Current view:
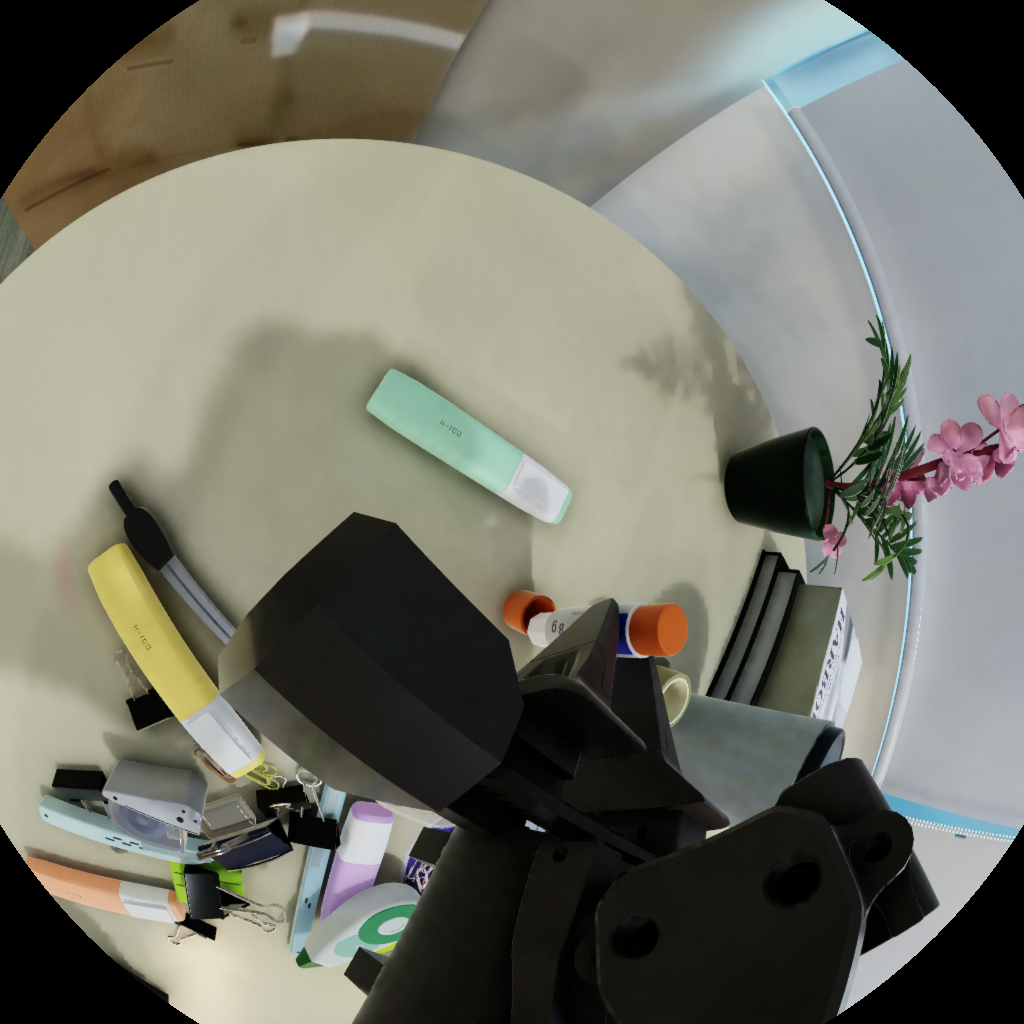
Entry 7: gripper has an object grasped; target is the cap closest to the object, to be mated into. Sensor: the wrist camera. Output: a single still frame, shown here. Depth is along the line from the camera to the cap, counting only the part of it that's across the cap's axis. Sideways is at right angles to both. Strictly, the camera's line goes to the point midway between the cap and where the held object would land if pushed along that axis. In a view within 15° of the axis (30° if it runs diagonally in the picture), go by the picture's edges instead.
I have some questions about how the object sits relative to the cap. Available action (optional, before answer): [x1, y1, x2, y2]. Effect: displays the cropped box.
[500, 590, 600, 690]
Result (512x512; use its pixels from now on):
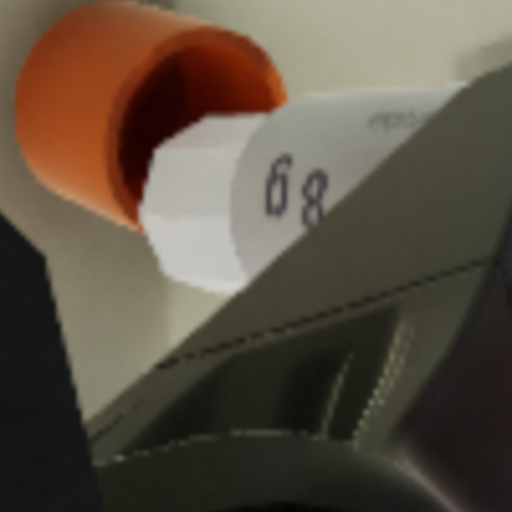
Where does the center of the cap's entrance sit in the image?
(199, 136)
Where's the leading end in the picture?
(213, 205)
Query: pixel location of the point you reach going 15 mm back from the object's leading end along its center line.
(311, 207)
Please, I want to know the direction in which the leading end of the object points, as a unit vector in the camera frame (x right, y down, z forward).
[-0.52, 0.22, 0.83]
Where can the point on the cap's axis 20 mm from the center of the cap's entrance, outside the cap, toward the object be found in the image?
(324, 181)
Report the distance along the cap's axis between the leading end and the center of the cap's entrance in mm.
4.2 mm
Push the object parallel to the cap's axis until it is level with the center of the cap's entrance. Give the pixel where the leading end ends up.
(189, 195)
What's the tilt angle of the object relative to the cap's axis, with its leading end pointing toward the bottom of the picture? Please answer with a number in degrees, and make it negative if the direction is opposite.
12.1
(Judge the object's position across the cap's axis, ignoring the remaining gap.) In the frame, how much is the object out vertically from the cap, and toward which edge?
5.7 mm, toward the bottom edge
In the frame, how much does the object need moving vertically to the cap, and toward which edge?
5.7 mm, toward the top edge
